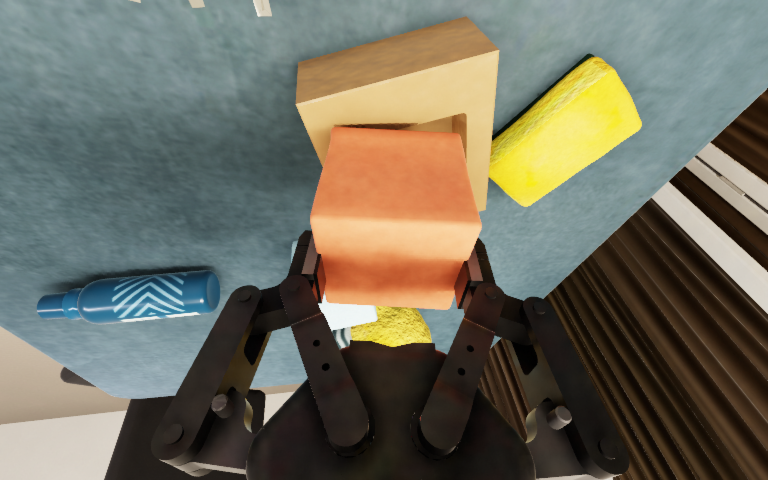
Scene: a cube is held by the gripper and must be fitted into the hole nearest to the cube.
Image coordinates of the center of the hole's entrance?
[410, 177]
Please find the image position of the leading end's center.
[392, 179]
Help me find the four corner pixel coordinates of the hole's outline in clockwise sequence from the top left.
[340, 144], [467, 111], [465, 203], [369, 226]
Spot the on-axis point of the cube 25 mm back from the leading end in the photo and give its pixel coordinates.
[391, 207]
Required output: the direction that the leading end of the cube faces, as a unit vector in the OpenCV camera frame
[0.02, -0.76, 0.65]
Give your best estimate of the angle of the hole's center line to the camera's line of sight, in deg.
41.2
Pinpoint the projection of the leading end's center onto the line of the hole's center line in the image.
[413, 184]
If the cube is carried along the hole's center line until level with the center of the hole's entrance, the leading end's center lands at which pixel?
[390, 171]
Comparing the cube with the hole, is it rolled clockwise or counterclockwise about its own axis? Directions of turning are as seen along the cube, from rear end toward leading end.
clockwise
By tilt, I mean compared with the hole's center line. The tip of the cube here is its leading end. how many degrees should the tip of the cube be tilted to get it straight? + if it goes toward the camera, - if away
+3.0°
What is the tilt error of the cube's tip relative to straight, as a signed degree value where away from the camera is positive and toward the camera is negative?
+3.0°
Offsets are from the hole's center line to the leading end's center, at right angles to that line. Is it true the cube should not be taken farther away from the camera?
No
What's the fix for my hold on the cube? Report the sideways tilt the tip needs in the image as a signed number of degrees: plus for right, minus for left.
-9.3°
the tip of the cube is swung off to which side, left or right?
right
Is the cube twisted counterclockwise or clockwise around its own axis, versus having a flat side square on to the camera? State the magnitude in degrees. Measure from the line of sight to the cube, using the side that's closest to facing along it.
2.9 degrees clockwise
